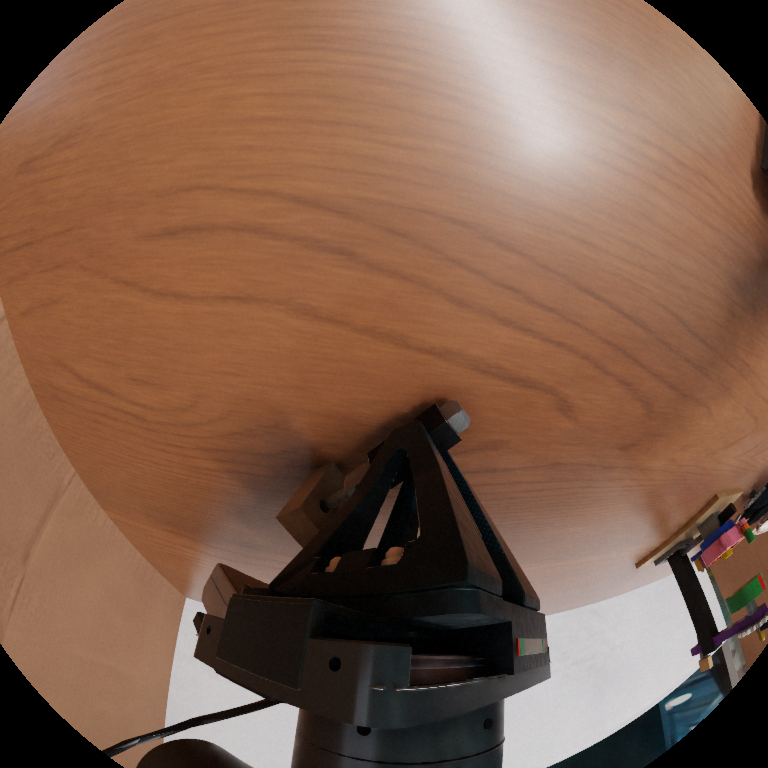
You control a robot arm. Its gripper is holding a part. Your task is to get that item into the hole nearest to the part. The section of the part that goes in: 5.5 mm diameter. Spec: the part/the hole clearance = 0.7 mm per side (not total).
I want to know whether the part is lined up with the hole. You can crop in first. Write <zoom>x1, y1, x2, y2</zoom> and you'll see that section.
<zoom>290, 460, 390, 560</zoom>
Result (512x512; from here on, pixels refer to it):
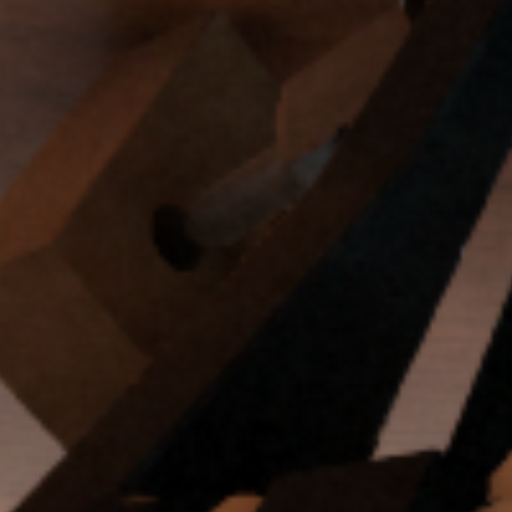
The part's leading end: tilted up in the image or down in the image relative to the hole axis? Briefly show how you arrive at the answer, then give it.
Leading end at [192, 233]
10 mm back along its center line: [269, 183]
If it were straight, that would be at [270, 201]
The difference has a component of 17.4 px up in the image
At about 10.88 px/mm, that's 17.4 / 10.88 = 1.6 mm
Its tail end leans asin(1.6 / 10) = 9° that way, so its leading end points down in the image
=> Down
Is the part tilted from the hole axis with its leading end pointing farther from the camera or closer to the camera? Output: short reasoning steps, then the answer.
If it were straight, the part would be seen about 51° from end-on
It's seen about 59° from end-on
Its tail end leans 59 - 51 = 8° farther from the camera, so its leading end points closer to the camera
=> Closer
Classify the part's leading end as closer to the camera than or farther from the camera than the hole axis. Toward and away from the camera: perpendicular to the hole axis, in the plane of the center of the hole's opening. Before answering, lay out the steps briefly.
Leading end at [192, 233], hole at [177, 237]
Gap along the axis ≈ 0.6 mm
Pushed straight in, it lands at [187, 235]
Its miss has a component of 10.5 px farther from the camera
Scale that way ≈ 6.71 px/mm
Offset = 10.5 / 6.71 = 1.6 mm
=> Farther
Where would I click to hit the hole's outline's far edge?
[198, 228]
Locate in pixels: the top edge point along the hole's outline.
[162, 204]
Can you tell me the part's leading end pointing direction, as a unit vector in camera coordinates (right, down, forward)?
[-0.77, 0.61, 0.18]
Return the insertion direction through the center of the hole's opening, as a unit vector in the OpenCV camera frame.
[-0.80, 0.49, 0.34]
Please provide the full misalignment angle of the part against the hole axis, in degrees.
12
